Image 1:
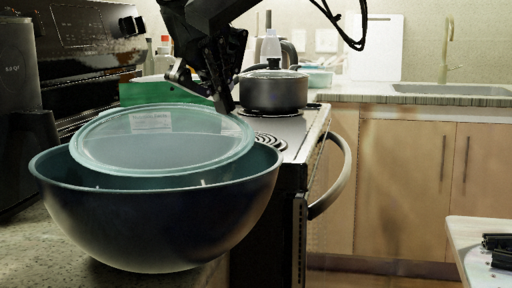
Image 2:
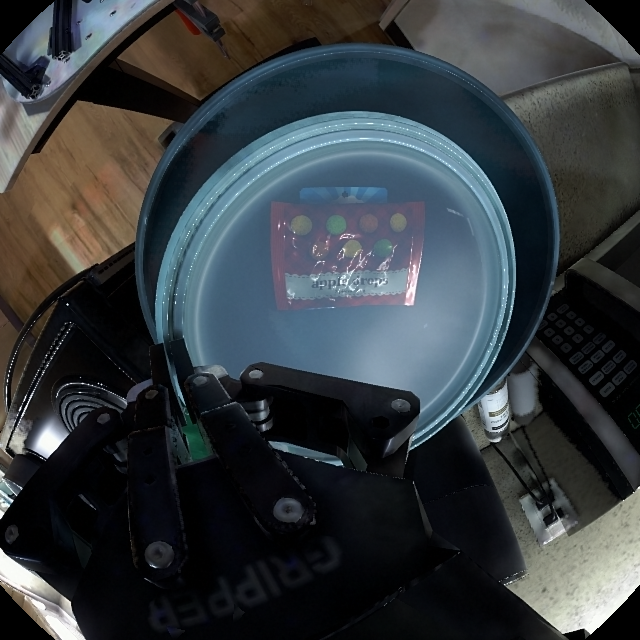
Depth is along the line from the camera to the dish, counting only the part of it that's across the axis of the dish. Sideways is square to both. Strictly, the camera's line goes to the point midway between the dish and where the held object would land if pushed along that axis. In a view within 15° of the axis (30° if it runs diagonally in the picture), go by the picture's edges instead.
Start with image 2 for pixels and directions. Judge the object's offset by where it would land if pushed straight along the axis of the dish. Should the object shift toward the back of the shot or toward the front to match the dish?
Toward the front

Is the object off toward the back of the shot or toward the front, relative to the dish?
Toward the back

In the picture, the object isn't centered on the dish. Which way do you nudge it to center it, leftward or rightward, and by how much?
Rightward, 16.3 mm

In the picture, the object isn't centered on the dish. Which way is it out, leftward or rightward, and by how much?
Leftward, 16.3 mm

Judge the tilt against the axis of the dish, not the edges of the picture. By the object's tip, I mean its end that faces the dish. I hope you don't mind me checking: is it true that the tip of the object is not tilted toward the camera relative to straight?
Yes

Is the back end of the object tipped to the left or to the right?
right

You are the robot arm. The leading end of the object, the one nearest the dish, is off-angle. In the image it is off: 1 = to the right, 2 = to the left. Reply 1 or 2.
2

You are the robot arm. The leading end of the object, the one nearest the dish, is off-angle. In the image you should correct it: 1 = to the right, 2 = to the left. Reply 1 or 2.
1
